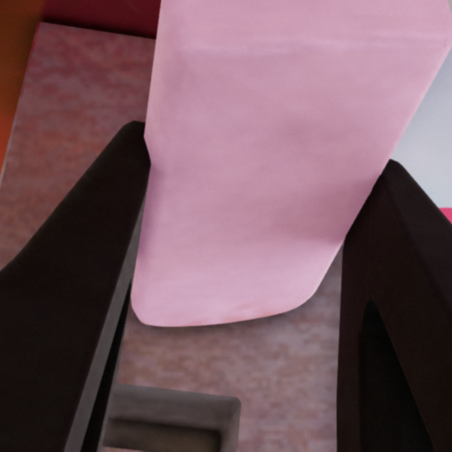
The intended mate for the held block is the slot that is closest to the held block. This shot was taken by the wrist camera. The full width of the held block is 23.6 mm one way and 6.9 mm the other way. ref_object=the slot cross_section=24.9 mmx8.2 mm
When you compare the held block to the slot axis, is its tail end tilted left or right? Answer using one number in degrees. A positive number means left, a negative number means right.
1

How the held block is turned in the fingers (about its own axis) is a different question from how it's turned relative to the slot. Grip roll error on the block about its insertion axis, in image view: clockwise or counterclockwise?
counterclockwise

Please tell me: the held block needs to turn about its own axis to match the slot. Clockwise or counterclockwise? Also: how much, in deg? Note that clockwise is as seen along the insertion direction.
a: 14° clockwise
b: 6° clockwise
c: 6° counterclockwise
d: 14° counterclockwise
a

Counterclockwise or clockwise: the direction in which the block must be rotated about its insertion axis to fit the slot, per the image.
clockwise

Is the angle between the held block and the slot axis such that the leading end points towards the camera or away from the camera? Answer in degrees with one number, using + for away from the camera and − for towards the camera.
-2

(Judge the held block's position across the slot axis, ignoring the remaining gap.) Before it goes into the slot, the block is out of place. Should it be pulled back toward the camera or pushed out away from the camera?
Pulled back

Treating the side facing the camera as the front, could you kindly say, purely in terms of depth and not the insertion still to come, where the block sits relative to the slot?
Behind it

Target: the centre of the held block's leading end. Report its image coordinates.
(215, 301)

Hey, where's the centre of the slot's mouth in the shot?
(147, 418)

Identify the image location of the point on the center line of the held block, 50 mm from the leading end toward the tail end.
(280, 112)

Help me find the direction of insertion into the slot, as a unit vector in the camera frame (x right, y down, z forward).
[-0.16, 0.54, 0.82]

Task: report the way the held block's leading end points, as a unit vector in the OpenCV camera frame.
[-0.16, 0.57, 0.81]

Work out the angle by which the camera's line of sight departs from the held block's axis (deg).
21°

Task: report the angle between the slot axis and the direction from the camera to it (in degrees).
13°

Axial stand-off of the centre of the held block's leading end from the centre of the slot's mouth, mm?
Can't tell exactly from nearly end-on: roughly 4 to 19 mm. A look from the side would help.

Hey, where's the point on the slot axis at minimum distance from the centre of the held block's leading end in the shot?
(154, 397)

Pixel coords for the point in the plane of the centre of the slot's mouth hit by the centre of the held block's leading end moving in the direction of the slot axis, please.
(205, 328)

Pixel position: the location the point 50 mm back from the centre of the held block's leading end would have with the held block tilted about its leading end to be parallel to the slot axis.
(284, 126)
